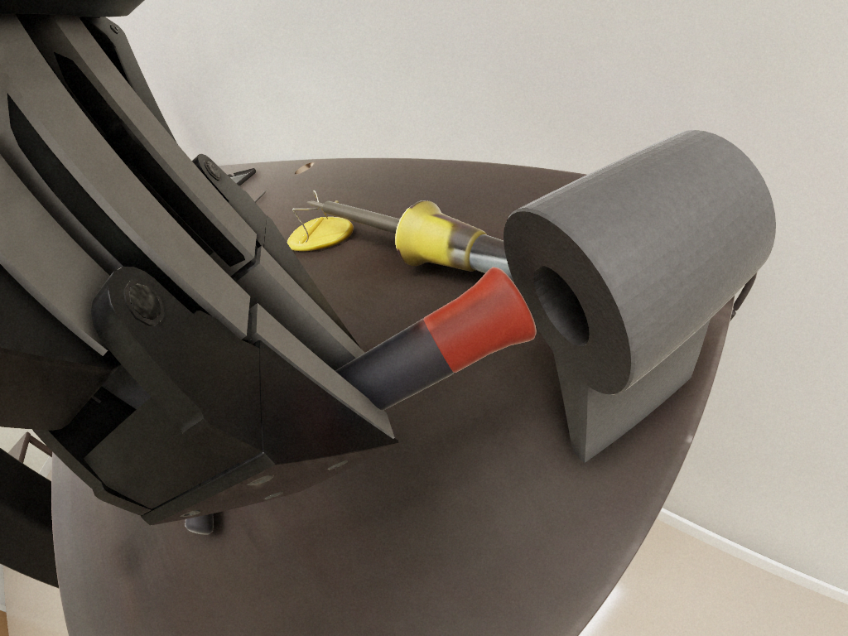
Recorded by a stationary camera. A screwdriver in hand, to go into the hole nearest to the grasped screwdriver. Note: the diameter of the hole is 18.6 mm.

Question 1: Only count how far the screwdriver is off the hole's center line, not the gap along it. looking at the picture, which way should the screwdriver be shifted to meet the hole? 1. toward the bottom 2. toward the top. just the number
1
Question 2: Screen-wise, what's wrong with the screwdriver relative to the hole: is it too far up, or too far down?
It's too far up on the screen.
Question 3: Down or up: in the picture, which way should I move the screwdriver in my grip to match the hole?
down
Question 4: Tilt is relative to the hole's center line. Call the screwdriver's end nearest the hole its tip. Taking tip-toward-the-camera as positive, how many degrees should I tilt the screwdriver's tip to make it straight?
-5 degrees
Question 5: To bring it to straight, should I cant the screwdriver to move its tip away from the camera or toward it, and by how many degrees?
Tip away from the camera, 5°
